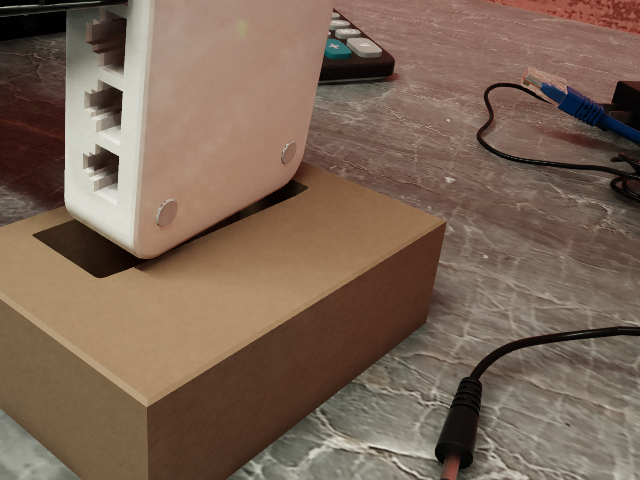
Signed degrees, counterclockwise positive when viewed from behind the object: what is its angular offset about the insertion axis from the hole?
+6.8
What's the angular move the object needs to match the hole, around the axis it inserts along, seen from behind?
6.8 degrees clockwise
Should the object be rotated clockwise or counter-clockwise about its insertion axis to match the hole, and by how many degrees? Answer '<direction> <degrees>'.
clockwise 6.8
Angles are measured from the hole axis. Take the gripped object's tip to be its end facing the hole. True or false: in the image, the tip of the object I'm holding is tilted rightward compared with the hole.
False
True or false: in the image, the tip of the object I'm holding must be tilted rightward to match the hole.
True
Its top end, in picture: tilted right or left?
right
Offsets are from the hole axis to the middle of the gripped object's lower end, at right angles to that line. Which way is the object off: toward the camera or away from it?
Toward the camera, 1.0 mm.
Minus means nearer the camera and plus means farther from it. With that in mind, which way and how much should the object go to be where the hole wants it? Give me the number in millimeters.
+1.0 mm
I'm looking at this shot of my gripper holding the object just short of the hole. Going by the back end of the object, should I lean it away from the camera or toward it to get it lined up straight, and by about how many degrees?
Away from the camera, 4.1°
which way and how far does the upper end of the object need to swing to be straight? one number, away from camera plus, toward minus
+4.1°
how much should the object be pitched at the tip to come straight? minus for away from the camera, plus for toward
+4.1°
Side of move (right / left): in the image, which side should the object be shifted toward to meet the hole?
Left
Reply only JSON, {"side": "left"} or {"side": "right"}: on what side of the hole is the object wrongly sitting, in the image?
{"side": "right"}
